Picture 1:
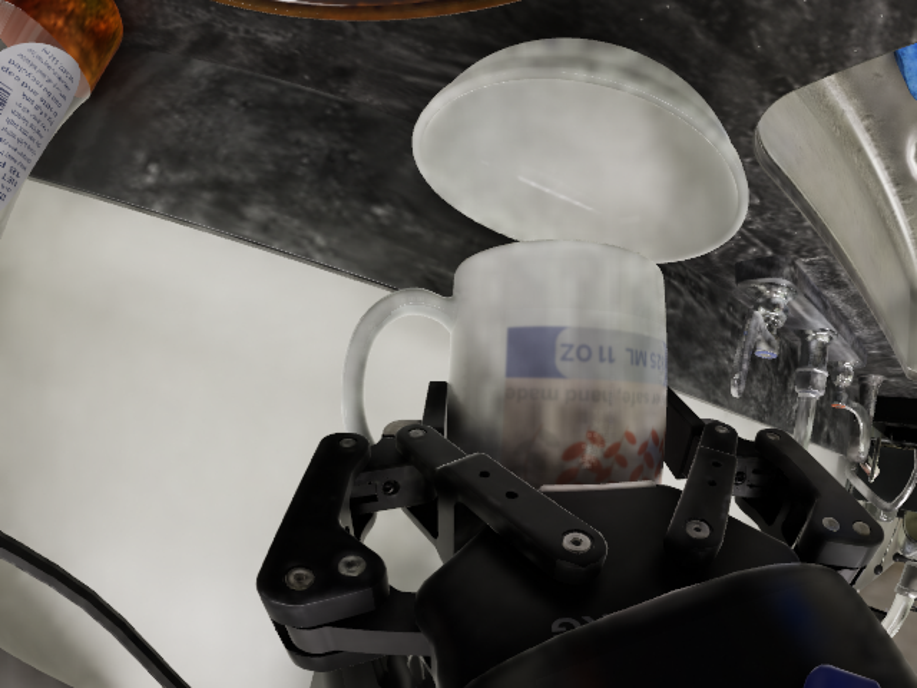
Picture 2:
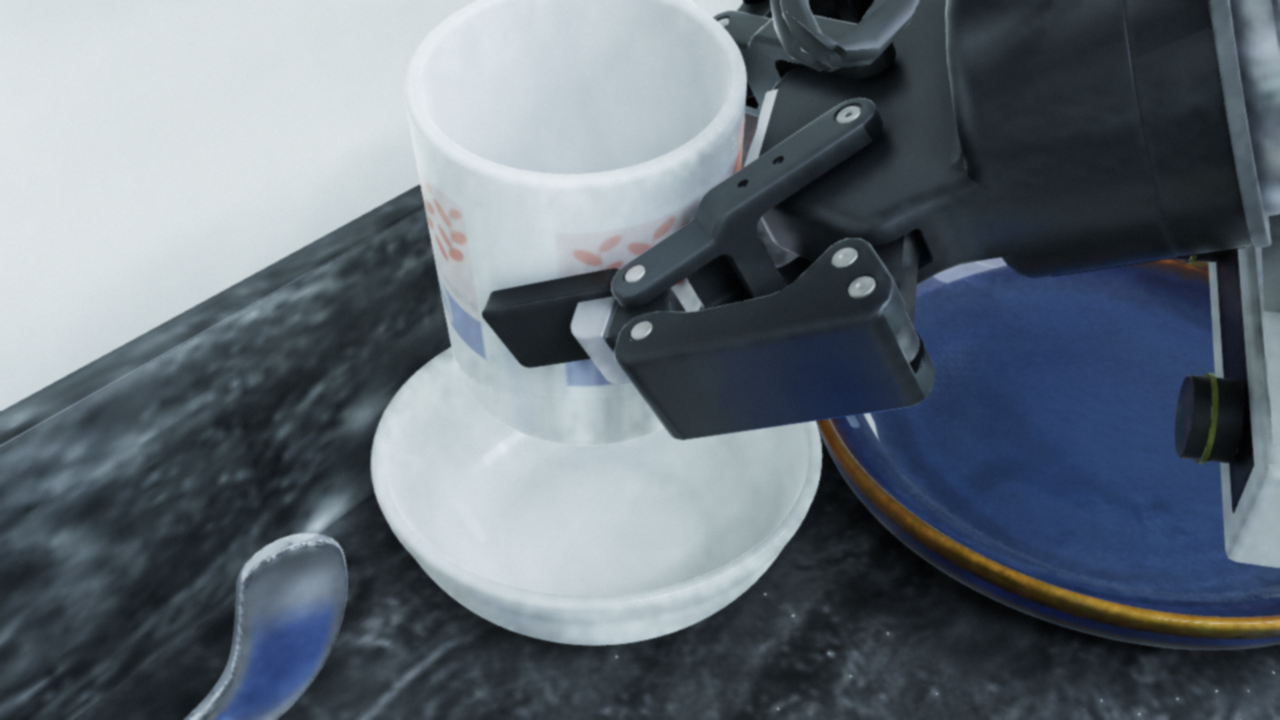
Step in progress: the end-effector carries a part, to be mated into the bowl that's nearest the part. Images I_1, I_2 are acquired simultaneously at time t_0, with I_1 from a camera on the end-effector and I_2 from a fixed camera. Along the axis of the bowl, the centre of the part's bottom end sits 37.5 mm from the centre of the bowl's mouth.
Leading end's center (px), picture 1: [558, 279]
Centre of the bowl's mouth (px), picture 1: [575, 196]
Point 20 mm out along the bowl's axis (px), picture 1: [567, 238]
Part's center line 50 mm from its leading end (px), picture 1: [556, 408]
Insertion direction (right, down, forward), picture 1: [0.27, -0.96, 0.10]
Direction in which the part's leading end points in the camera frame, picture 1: [0.06, -0.99, 0.15]
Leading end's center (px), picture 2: [591, 338]
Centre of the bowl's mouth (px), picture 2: [596, 434]
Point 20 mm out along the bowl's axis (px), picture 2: [595, 384]
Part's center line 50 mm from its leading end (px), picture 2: [583, 213]
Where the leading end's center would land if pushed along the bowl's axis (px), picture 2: [593, 434]
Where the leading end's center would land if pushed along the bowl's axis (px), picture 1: [576, 197]
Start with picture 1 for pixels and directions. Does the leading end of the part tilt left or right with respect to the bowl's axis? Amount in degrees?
Left, 12 degrees
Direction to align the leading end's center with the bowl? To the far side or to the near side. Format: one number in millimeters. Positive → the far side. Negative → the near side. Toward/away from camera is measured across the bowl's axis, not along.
-1.1
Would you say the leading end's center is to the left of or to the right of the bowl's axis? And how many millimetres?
Right, 0.3 mm
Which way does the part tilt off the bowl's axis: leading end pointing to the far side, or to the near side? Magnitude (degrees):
Far side, 1 degree
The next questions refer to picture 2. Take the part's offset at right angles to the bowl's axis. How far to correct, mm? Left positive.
-1.1 mm
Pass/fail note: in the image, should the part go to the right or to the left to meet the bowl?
To the right
